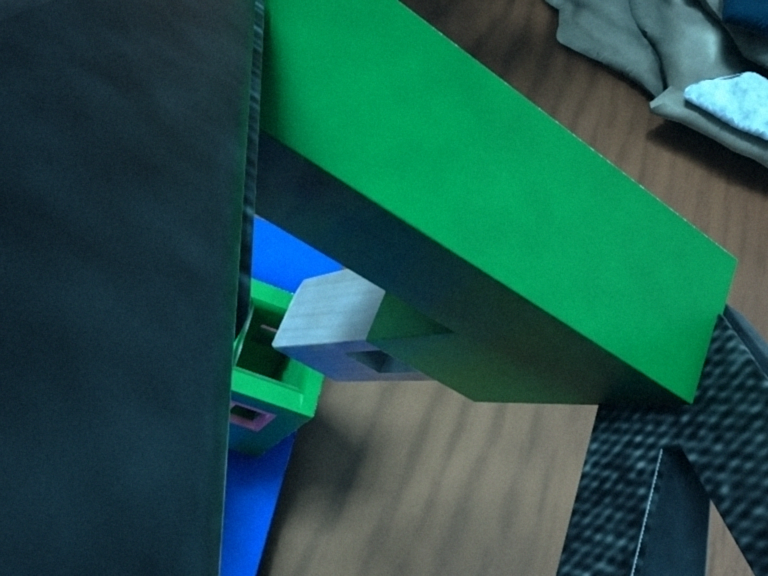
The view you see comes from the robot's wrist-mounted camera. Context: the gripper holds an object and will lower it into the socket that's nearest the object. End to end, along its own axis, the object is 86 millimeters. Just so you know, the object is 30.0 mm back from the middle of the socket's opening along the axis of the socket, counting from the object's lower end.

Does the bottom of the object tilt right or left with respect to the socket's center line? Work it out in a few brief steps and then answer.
Bottom at (307, 332)
50 mm back along its center line: (459, 313)
If it were straight, that would be at (410, 224)
The difference has a component of 53.7 px right
At about 6.71 px/mm, that's 53.7 / 6.71 = 8.0 mm
Its upper end leans asin(8.0 / 50) = 9° that way, so its bottom points left
=> Left
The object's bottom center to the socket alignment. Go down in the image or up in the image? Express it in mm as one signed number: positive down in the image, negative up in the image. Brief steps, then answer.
Bottom at (307, 332), socket at (277, 345)
Gap along the axis ≈ 30.0 mm
Pushed straight in, it lands at (267, 373)
Its miss has a component of 29.3 px down in the image
Scale that way ≈ 4.43 px/mm
Offset = 29.3 / 4.43 = 6.6 mm
=> -6.6
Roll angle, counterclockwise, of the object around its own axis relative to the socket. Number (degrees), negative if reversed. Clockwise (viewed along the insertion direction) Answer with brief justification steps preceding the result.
Across its bottom, its midline runs from (294, 360) to (319, 304)
Matched to the socket, that would run from (297, 361) to (317, 303)
So it's rolled about 5° clockwise
=> -5
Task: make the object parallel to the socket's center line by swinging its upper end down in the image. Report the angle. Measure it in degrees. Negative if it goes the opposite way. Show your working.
Bottom at (307, 332)
50 mm back along its center line: (459, 313)
If it were straight, that would be at (410, 224)
The difference has a component of 75.5 px down in the image
At about 6.71 px/mm, that's 75.5 / 6.71 = 11.3 mm
Its upper end leans asin(11.3 / 50) = 13° that way, so its bottom points up in the image
=> -13
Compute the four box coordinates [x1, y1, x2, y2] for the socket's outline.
[231, 299, 321, 391]
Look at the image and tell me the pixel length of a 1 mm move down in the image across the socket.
4.4
